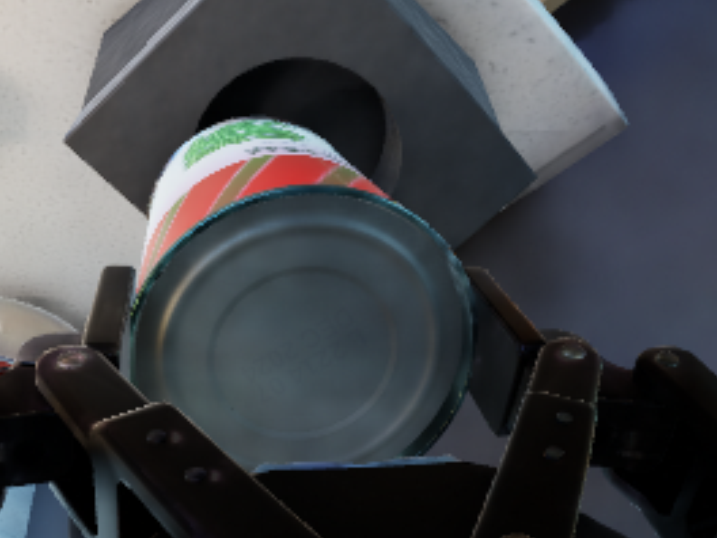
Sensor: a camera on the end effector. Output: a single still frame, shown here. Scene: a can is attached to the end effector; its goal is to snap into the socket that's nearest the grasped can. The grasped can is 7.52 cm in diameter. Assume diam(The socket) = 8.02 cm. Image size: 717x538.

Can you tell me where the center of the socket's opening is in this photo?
(297, 161)

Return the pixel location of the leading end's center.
(255, 222)

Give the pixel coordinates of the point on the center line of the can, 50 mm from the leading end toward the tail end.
(271, 268)

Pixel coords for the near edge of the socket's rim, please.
(283, 58)

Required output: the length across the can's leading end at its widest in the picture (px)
213 px

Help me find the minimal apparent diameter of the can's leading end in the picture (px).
203 px

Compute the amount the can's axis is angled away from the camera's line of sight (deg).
16°

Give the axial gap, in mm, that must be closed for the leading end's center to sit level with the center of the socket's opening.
Hard to tell from this far: roughly 11 to 39 mm. A closer look would settle it.

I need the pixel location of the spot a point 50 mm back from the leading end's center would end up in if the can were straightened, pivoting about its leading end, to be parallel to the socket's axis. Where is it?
(259, 299)

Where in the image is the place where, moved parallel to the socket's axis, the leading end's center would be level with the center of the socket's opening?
(253, 192)

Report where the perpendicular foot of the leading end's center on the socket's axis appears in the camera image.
(303, 189)

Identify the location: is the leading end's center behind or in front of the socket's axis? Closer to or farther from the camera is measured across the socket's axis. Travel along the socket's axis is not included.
Behind

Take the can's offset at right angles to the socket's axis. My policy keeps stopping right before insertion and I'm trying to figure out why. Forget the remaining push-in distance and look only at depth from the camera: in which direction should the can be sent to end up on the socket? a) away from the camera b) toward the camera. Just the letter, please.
b

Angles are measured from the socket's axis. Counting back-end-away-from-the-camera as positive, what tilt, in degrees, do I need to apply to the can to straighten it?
10 degrees

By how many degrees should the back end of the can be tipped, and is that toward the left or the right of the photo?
5°, toward the left.

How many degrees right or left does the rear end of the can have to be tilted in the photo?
5° left.
